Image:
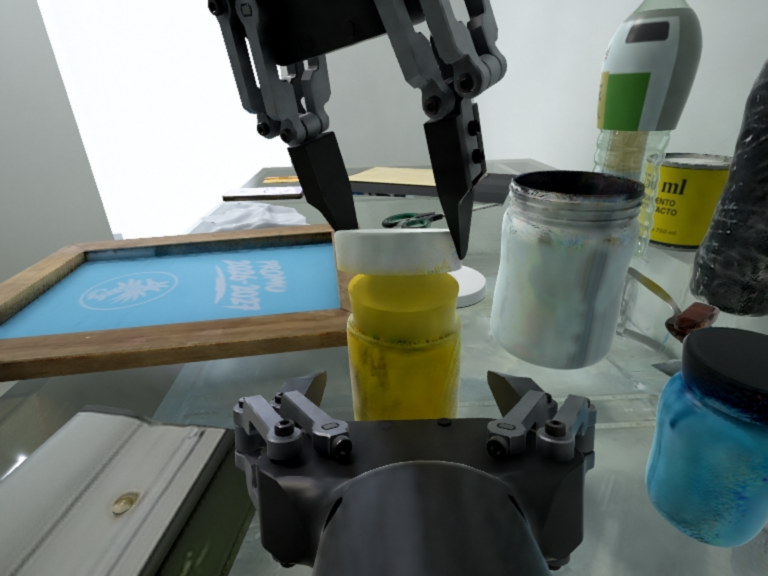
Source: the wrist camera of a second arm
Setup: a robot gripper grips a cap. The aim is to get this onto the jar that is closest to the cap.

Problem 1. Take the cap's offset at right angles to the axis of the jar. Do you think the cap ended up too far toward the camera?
Yes

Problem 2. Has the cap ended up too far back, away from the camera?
No

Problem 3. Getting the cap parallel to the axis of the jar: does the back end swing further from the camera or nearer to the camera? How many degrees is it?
nearer, 16 degrees

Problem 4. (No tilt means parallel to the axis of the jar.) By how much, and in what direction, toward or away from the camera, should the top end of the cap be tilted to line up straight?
16° toward the camera

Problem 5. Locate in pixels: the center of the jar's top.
[403, 285]

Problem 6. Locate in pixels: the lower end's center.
[399, 267]

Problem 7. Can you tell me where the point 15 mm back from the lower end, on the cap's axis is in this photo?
[399, 234]

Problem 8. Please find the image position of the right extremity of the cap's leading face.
[461, 266]

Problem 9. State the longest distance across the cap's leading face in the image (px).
124 px

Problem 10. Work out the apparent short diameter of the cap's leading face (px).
15 px

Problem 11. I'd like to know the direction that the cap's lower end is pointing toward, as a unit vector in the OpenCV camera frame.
[0.01, 0.99, 0.17]

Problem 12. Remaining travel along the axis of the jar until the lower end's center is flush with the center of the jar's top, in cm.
1.12 cm

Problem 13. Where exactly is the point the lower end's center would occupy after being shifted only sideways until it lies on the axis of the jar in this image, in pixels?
[403, 263]

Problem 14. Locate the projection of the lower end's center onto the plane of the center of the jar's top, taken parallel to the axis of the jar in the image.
[399, 288]

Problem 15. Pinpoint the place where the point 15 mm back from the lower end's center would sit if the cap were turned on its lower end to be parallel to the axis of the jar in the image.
[399, 236]
